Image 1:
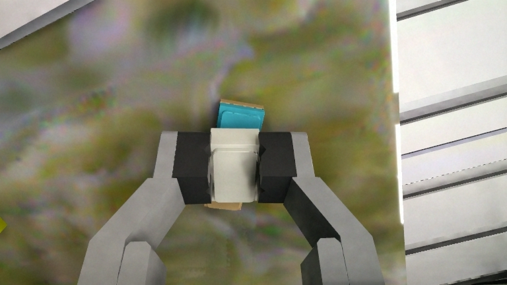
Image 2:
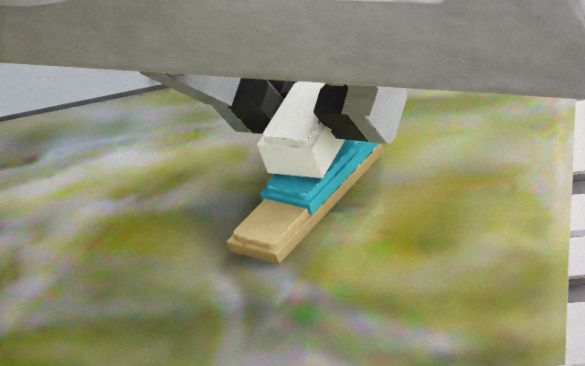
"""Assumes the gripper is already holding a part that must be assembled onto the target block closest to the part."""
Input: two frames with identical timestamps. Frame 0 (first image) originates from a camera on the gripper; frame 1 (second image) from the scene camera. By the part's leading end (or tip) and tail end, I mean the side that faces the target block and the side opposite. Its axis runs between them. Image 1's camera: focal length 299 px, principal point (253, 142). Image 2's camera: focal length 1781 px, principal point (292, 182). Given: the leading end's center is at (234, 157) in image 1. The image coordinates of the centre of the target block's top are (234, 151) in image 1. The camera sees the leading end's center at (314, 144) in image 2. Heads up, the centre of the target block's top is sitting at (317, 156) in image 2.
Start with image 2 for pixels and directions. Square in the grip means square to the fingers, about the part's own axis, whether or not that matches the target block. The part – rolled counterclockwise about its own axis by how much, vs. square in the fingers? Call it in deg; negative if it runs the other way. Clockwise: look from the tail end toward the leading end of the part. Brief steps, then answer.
Across its leading end, its midline runs from (287, 141) to (341, 146)
Square in the fingers, that would run from (287, 142) to (341, 146)
So it's rolled about 0°
Answer: 0

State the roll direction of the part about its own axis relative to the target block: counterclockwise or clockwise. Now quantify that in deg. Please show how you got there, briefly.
Across its leading end, its midline runs from (287, 141) to (341, 146)
Matched to the target block, that would run from (289, 138) to (339, 149)
So it's rolled about 9° counterclockwise
Answer: 9 degrees counterclockwise

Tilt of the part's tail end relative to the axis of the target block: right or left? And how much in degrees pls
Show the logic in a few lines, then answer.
Leading end at (314, 144)
10 mm back along its center line: (303, 114)
If it were straight, that would be at (305, 111)
The difference has a component of 2.2 px left
At about 4.01 px/mm, that's 2.2 / 4.01 = 0.5 mm
Its tail end leans asin(0.5 / 10) = 3° that way, so its leading end points right
Answer: 3 degrees left

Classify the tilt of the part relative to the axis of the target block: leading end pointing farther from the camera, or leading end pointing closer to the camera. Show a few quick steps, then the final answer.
If it were straight, the part would be seen about 57° from end-on
It's seen about 52° from end-on
Its tail end leans 57 - 52 = 5° closer to the camera, so its leading end points farther from the camera
Answer: Farther
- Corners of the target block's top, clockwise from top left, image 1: (221, 110), (262, 117), (246, 186), (210, 182)
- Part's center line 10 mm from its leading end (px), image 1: (234, 175)
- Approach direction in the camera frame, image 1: [-0.06, -0.48, 0.87]
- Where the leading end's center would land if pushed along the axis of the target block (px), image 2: (317, 156)
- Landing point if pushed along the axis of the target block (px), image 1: (234, 151)
